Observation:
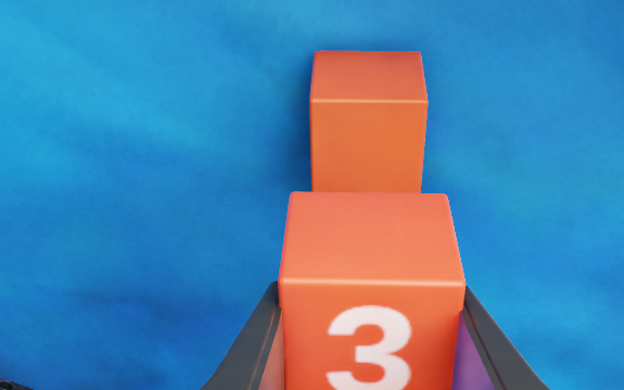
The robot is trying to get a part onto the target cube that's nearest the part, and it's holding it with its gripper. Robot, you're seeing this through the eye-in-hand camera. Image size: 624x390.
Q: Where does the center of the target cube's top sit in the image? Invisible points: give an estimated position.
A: (367, 152)
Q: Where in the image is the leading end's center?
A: (366, 256)
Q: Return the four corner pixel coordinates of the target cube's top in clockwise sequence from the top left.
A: (308, 99), (429, 100), (420, 200), (311, 199)
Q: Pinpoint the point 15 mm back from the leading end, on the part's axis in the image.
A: (367, 301)
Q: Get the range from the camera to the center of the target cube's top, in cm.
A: 20.5 cm
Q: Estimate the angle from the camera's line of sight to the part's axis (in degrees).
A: 33
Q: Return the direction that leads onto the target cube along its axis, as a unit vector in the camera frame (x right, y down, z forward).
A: [0.02, -0.66, 0.76]
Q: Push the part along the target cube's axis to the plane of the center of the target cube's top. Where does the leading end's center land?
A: (364, 120)
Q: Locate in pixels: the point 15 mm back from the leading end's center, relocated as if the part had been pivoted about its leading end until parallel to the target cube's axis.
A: (367, 307)
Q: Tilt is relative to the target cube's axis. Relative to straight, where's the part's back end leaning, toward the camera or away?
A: It's leaning toward the camera.
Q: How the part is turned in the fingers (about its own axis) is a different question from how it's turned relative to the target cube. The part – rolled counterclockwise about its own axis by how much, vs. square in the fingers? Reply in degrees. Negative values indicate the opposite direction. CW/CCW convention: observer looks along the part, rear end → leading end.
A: 0
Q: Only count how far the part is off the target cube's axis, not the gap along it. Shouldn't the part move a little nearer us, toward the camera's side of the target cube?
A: No
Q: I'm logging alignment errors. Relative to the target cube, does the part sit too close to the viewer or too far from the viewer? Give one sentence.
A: It sits too close to the viewer.
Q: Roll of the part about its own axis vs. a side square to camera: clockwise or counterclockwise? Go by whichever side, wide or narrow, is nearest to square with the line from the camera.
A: clockwise
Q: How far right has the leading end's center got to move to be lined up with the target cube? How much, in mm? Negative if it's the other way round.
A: 0.6
